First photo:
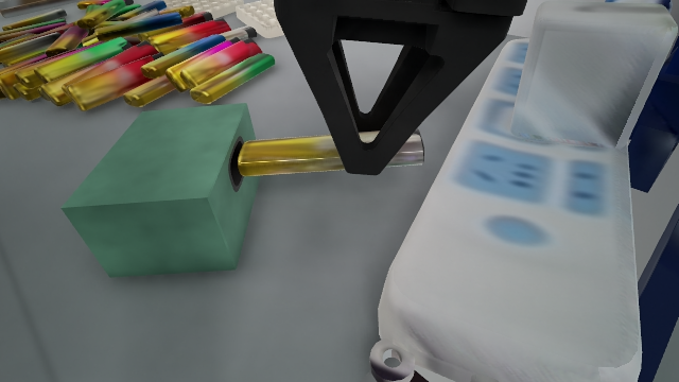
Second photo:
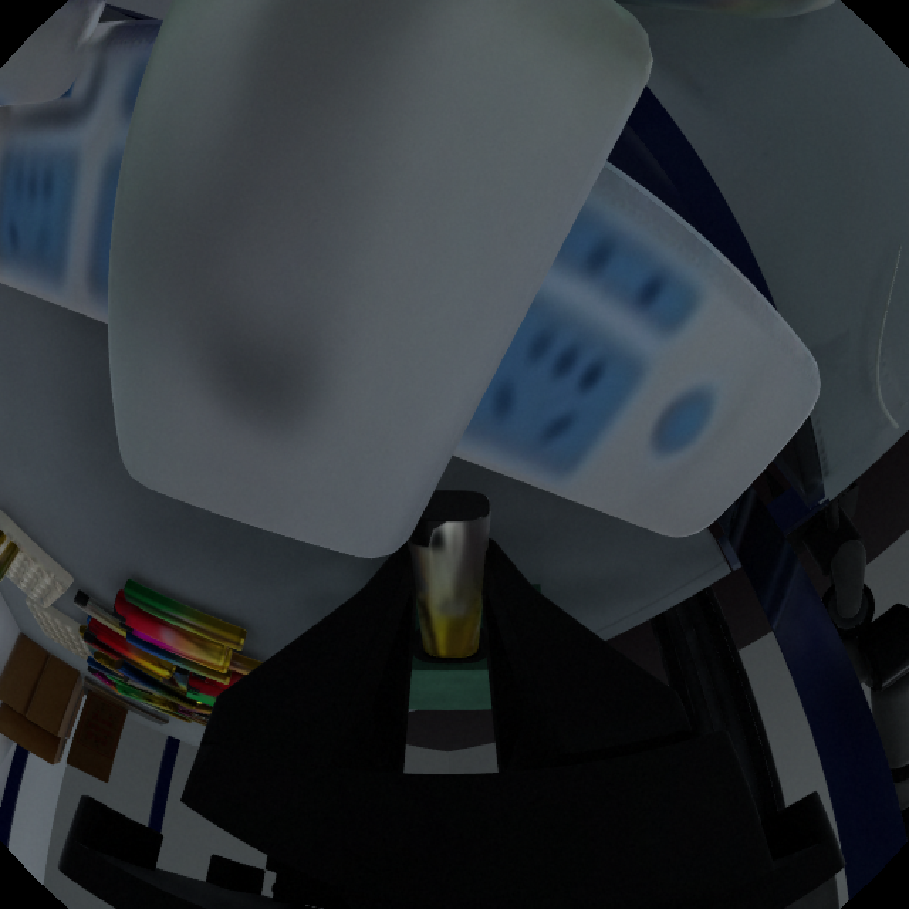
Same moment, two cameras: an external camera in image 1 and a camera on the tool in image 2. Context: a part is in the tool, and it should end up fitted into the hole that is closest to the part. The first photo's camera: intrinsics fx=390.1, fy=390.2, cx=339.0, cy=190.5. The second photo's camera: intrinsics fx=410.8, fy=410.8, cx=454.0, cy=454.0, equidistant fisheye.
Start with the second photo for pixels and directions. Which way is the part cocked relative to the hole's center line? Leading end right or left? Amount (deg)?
1° left

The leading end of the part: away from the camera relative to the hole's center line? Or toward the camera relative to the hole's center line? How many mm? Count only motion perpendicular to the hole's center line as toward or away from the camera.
2.7 mm toward

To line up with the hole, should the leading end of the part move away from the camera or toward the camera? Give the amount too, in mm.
2.7 mm away

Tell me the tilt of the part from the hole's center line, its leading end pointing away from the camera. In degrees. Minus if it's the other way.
0

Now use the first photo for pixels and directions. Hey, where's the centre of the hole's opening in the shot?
[238, 163]

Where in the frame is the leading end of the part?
[242, 158]

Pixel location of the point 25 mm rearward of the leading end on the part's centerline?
[296, 154]

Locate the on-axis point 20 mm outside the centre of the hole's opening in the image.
[281, 159]

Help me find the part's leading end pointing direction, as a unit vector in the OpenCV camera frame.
[-1.00, 0.06, 0.07]

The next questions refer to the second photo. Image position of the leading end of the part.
[451, 647]

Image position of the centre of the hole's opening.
[450, 643]

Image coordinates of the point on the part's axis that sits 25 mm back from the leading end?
[450, 617]

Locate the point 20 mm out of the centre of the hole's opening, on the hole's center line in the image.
[448, 620]

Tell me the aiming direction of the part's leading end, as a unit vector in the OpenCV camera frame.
[0.01, 0.78, 0.62]

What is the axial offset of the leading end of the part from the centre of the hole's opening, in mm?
2.5

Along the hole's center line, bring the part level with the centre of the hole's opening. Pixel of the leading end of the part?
[451, 649]

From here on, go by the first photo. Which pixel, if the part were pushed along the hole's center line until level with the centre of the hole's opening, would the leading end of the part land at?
[237, 158]
